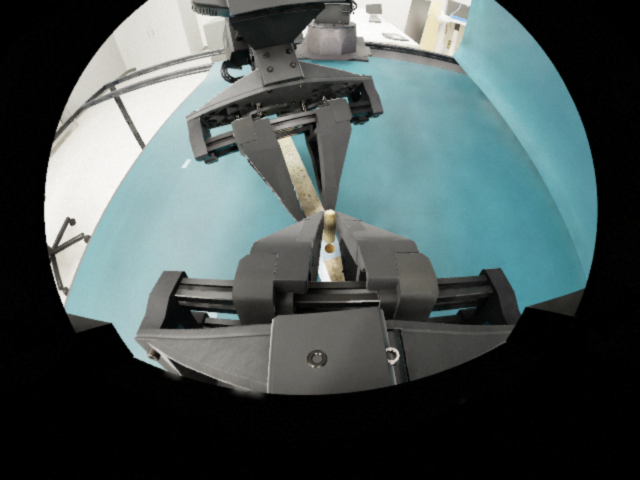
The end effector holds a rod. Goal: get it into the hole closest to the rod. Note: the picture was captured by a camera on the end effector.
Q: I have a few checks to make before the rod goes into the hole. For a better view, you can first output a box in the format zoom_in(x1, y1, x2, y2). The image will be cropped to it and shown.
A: zoom_in(280, 180, 380, 280)
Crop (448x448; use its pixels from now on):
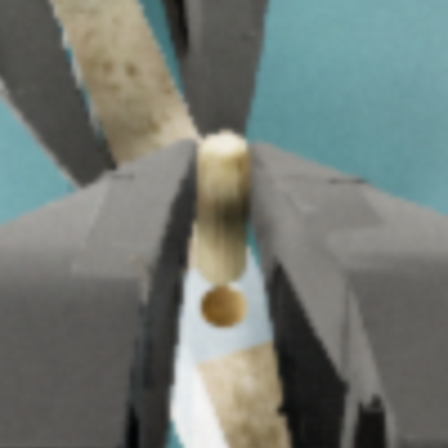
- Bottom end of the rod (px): (221, 273)
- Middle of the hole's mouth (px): (223, 306)
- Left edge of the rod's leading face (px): (196, 272)
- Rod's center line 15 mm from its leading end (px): (223, 198)
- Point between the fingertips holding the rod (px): (223, 154)
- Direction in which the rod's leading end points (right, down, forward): [0.00, 0.76, 0.65]
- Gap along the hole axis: 9.7 mm
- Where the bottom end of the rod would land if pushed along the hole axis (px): (220, 303)
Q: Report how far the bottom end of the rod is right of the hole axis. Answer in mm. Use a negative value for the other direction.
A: -0.6
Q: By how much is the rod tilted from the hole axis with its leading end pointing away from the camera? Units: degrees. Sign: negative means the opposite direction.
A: -18.4
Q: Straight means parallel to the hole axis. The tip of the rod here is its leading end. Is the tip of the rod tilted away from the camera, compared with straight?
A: No
